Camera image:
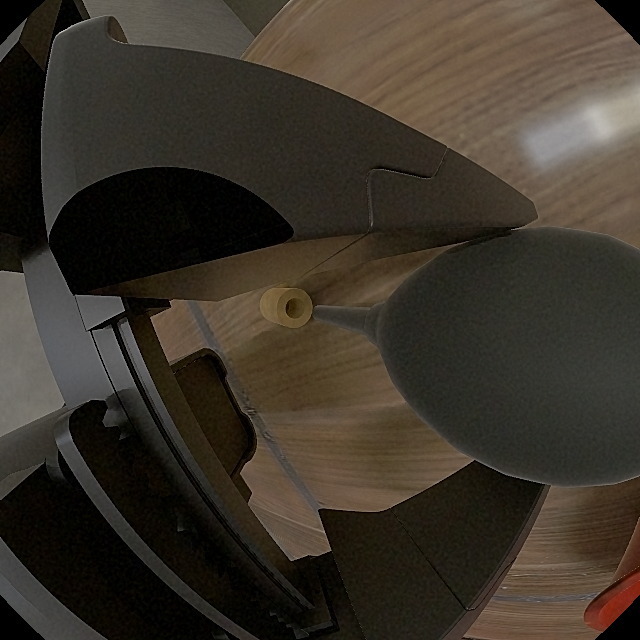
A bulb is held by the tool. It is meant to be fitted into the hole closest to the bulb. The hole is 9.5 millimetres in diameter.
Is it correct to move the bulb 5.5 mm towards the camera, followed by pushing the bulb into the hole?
Not yet. Swing the bulb's rear end 4 degrees towards the camera, pivoting on its leading end. Then make that move, and push it straight in.
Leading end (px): (317, 312)
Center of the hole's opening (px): (295, 308)
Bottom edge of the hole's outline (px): (293, 318)
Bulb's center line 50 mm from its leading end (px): (409, 327)
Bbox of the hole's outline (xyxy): [285, 297, 304, 318]
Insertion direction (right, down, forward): [-0.48, -0.11, 0.87]
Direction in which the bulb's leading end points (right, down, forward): [-0.55, -0.11, 0.83]
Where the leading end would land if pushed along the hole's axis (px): (305, 310)
